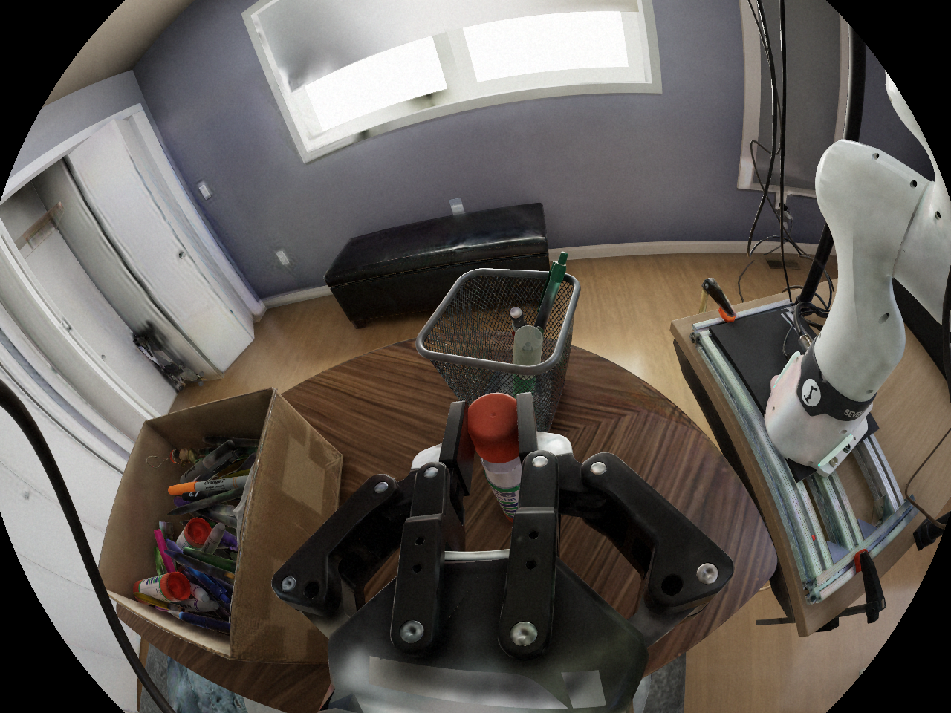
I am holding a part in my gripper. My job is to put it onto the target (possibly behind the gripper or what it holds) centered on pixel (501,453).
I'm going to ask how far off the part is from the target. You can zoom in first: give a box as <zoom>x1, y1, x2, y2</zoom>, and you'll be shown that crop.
<zoom>470, 400, 570, 500</zoom>
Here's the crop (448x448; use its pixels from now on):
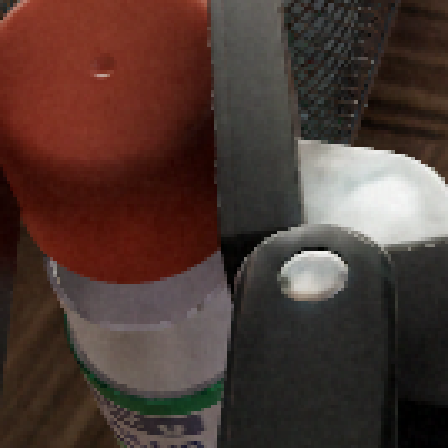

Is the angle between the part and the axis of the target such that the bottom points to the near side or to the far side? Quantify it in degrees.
near side, 0.6°

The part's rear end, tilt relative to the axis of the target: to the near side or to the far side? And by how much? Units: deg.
far side, 0.6°
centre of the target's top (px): [142, 240]
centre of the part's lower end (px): [137, 175]
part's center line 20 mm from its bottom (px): [104, 75]
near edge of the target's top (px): [171, 327]
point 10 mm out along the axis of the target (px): [128, 200]
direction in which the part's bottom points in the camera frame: [0.21, 0.68, 0.70]

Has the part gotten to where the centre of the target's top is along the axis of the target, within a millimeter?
no
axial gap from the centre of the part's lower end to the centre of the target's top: 1.53 cm
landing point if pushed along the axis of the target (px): [157, 238]
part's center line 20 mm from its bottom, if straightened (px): [104, 77]
